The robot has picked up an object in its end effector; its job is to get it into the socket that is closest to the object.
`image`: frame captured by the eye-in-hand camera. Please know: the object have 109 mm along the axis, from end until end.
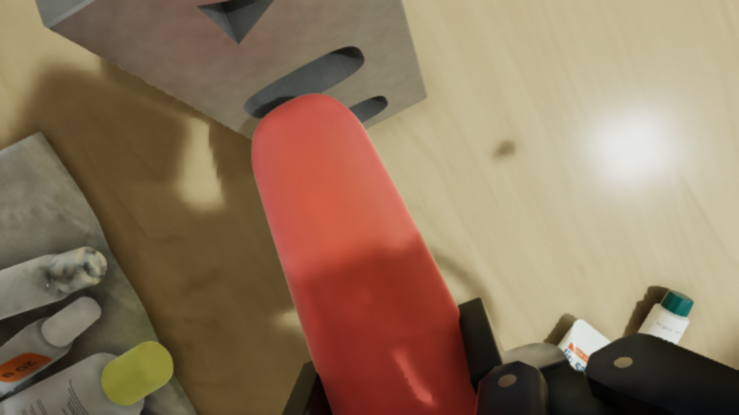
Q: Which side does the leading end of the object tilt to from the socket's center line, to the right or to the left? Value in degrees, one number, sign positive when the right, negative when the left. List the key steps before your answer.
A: Leading end at x=290, y=105
50 mm back along its center line: x=355, y=262
If it were straight, that would be at x=359, y=261
The difference has a component of 3.4 px to the left
At about 3.65 px/mm, that's 3.4 / 3.65 = 0.9 mm
Its back end leans asin(0.9 / 50) = 1° that way, so its leading end points to the right
Final answer: 1
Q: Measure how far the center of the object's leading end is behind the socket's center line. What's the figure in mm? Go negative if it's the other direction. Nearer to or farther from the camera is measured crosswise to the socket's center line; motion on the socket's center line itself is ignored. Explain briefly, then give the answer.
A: Leading end at x=290, y=105, socket at x=304, y=84
Gap along the axis ≈ 7.9 mm
Pushed straight in, it lands at x=280, y=83
Its miss has a component of 11.0 px toward the viewer
Scale that way ≈ 1.58 px/mm
Offset = 11.0 / 1.58 = 7.0 mm
Final answer: -7.0
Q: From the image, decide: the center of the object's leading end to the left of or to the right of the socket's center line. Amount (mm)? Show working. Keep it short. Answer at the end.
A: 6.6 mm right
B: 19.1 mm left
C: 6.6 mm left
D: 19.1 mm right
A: Leading end at x=290, y=105, socket at x=304, y=84
Gap along the axis ≈ 7.9 mm
Pushed straight in, it lands at x=280, y=83
Its miss has a component of 21.6 px to the left
Scale that way ≈ 3.29 px/mm
Offset = 21.6 / 3.29 = 6.6 mm
Final answer: C
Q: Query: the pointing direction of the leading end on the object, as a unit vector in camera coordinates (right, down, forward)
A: [-0.39, -0.90, 0.19]
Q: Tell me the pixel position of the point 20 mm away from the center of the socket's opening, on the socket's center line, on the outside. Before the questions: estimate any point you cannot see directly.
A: x=329, y=140
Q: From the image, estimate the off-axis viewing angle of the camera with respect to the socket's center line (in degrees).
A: 63 deg
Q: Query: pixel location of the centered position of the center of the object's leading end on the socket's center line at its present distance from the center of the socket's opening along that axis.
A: x=314, y=106
